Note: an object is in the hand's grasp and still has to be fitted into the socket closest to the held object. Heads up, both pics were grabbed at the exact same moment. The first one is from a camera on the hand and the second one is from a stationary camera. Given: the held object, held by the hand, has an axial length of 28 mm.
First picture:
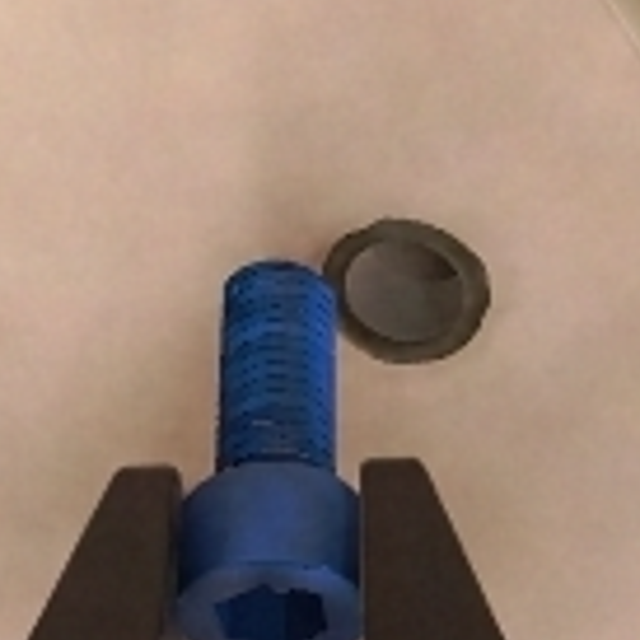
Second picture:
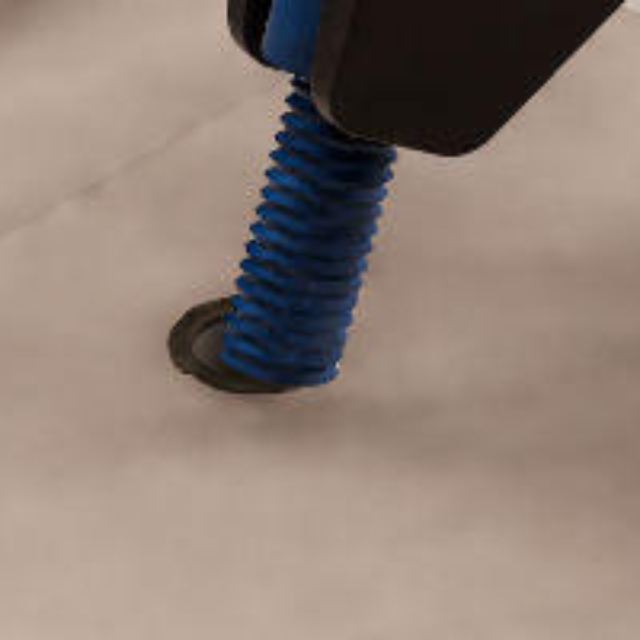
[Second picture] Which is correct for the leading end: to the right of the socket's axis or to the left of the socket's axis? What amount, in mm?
1.5 mm right
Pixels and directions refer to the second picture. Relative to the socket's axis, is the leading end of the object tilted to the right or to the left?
left
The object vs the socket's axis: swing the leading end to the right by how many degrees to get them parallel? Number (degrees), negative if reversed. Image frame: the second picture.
12
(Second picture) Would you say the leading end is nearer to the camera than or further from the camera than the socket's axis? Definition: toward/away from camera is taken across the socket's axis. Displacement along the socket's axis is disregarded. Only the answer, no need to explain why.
nearer
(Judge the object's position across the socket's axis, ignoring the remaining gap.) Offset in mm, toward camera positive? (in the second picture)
8.5 mm
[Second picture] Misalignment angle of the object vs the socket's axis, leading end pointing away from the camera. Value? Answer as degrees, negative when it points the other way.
-16
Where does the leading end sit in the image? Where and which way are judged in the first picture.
(278, 297)
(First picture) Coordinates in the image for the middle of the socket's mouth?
(403, 293)
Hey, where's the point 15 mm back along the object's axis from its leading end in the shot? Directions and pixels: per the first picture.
(276, 458)
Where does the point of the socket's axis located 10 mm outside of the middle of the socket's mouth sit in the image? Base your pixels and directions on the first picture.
(380, 365)
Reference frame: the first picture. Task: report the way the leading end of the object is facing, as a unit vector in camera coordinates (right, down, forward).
[0.03, -0.79, 0.61]
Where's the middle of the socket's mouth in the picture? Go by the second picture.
(256, 342)
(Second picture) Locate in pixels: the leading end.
(276, 363)
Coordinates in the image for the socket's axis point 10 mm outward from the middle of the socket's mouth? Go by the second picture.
(260, 221)
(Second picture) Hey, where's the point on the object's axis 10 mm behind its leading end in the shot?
(314, 222)
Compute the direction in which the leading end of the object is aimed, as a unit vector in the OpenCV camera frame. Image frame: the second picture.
[-0.27, 0.95, 0.13]
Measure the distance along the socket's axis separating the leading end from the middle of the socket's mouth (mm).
4.1
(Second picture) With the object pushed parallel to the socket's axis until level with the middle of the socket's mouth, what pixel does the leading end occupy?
(274, 412)
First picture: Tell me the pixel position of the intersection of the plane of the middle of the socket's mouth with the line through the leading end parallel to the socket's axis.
(290, 269)
